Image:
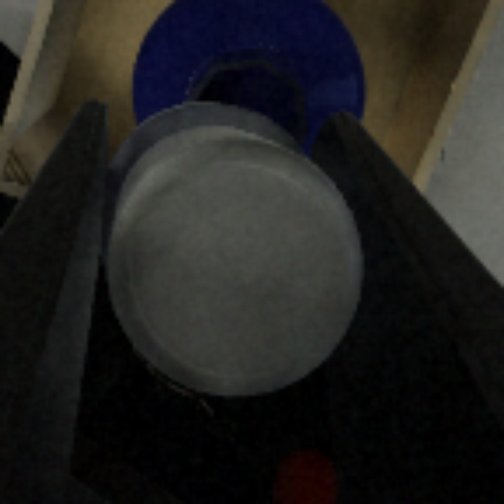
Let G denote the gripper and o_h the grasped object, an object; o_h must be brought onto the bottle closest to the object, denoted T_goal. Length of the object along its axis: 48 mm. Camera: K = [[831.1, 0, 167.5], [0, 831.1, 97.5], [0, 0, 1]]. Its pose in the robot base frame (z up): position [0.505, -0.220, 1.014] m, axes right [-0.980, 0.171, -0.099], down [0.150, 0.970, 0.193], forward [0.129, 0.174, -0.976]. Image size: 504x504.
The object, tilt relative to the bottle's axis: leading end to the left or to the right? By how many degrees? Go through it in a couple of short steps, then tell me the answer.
Leading end at [202, 203]
30 mm back along its center line: [222, 237]
If it were straight, that would be at [185, 291]
The difference has a component of 36.1 px to the right
At about 9.3 px/mm, that's 36.1 / 9.3 = 3.9 mm
Its rear end leans asin(3.9 / 30) = 7° that way, so its leading end points to the left
So: 7° left
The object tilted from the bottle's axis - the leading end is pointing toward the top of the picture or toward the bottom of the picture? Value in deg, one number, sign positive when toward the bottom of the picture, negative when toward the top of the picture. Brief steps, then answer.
Leading end at [202, 203]
30 mm back along its center line: [222, 237]
If it were straight, that would be at [185, 291]
The difference has a component of 52.4 px toward the top of the picture
At about 8.76 px/mm, that's 52.4 / 8.76 = 6.0 mm
Its rear end leans asin(6.0 / 30) = 12° that way, so its leading end points toward the bottom of the picture
So: 12
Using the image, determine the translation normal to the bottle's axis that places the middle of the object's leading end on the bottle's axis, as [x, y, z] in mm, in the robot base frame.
[-6.5, -3.1, 0.0]
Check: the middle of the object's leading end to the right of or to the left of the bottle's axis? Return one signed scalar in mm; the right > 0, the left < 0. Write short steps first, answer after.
Leading end at [202, 203], bottle at [246, 119]
Gap along the axis ≈ 37.6 mm
Pushed straight on, it lands at [214, 140]
Its miss has a component of 31.7 px to the left
Scale that way ≈ 5.38 px/mm
Offset = 31.7 / 5.38 = 5.9 mm
So: -5.9
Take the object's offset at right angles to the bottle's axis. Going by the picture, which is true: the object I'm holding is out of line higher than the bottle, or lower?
lower
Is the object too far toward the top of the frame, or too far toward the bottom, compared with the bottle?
Too far toward the bottom
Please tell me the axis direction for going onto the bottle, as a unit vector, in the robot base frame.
[0.00, 0.00, -1.00]
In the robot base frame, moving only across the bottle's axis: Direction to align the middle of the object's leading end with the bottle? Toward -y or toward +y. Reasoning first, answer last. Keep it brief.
Move to the right ≈ 5.9 mm, along [-0.99, 0.17, 0.00]
Move toward the bottom of the picture ≈ -4.1 mm, along [0.17, 0.99, 0.00]
y: 5.9 × 0.17 + -4.1 × 0.99 = -3.1 mm
So: -y
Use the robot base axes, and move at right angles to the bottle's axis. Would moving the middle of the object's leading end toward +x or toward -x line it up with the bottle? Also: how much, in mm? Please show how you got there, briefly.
Move to the right ≈ 5.9 mm, along [-0.99, 0.17, 0.00]
Move toward the bottom of the picture ≈ -4.1 mm, along [0.17, 0.99, 0.00]
x: 5.9 × -0.99 + -4.1 × 0.17 = -6.5 mm
So: 6.5 mm -x
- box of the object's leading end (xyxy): [102, 102, 301, 304]
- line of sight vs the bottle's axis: 13°
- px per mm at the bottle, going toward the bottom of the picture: 5.3
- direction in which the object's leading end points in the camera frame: [-0.03, 0.01, 1.00]
